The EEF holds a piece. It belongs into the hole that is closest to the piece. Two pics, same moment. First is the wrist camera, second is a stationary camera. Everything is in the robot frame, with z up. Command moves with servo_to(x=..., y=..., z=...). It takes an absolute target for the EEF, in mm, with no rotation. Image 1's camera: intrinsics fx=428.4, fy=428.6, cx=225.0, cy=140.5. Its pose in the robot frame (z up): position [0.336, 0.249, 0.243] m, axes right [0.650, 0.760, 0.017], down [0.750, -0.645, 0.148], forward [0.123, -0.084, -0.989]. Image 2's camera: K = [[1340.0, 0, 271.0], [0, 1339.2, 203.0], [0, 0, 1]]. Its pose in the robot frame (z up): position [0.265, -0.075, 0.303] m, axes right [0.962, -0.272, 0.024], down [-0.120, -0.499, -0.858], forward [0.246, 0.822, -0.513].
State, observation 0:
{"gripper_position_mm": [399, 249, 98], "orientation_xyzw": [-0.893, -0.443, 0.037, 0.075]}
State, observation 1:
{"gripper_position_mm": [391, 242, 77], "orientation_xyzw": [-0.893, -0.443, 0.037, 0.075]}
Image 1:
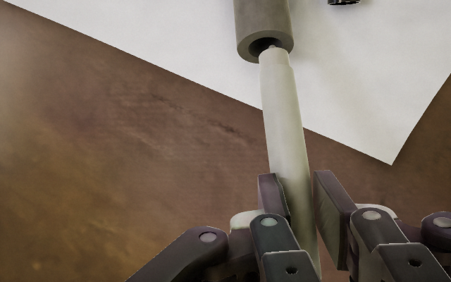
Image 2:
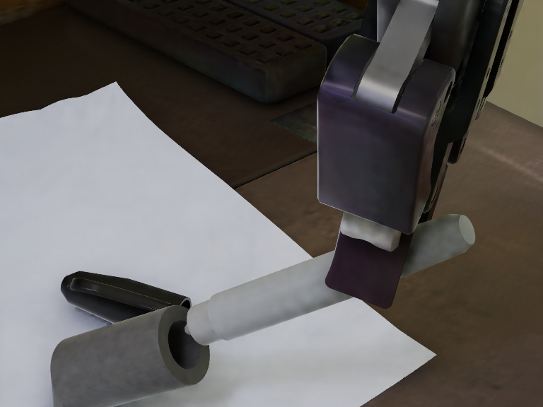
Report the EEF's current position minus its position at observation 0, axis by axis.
[-8, -7, -21]
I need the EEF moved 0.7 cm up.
servo_to(x=391, y=242, z=84)
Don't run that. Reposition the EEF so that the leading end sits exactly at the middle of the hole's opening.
servo_to(x=390, y=240, z=73)
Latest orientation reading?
[-0.893, -0.443, 0.037, 0.075]
